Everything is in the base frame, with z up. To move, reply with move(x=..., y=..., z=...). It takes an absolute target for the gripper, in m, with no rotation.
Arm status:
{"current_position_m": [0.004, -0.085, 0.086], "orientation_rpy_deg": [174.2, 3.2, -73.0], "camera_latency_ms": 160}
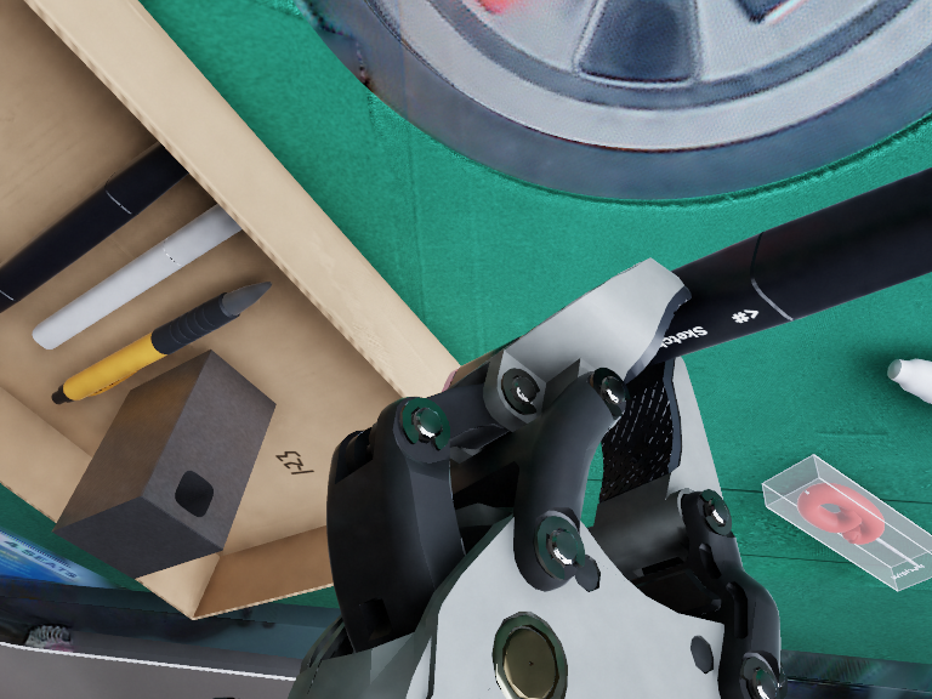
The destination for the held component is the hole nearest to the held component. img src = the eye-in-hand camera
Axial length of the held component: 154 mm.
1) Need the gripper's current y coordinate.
-0.085
